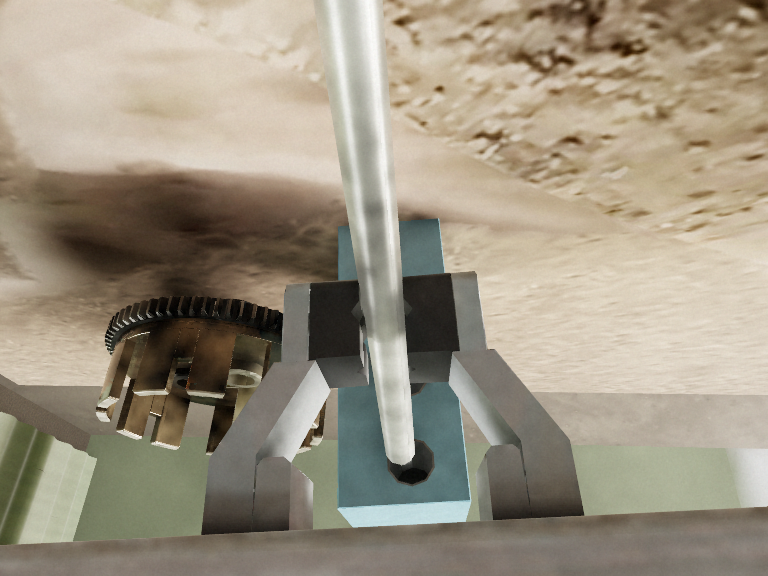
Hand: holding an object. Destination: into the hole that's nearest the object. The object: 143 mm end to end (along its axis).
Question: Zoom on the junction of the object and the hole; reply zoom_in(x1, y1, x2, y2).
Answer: zoom_in(350, 390, 480, 520)
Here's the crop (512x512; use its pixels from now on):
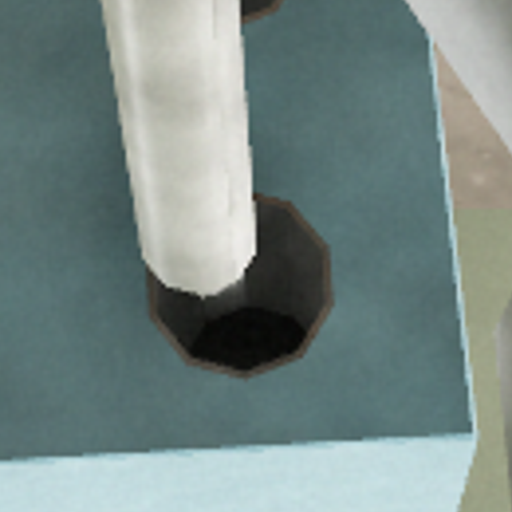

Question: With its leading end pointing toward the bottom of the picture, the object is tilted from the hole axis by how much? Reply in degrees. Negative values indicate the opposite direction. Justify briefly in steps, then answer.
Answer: Leading end at [198, 238]
20 mm back along its center line: [183, 111]
If it were straight, that would be at [183, 160]
The difference has a component of 50.3 px toward the top of the picture
At about 14.29 px/mm, that's 50.3 / 14.29 = 3.5 mm
Its back end leans asin(3.5 / 20) = 10° that way, so its leading end points toward the bottom of the picture
Answer: 10

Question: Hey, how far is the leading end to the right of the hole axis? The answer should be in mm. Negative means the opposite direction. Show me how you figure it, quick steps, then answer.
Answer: Leading end at [198, 238], hole at [239, 281]
Gap along the axis ≈ 15.9 mm
Pushed straight in, it lands at [208, 289]
Its miss has a component of 30.5 px to the left
Scale that way ≈ 12.17 px/mm
Offset = 30.5 / 12.17 = 2.5 mm
Answer: -2.5
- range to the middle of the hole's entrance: 19.1 cm
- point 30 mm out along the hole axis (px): [223, 175]
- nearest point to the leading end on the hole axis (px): [231, 229]
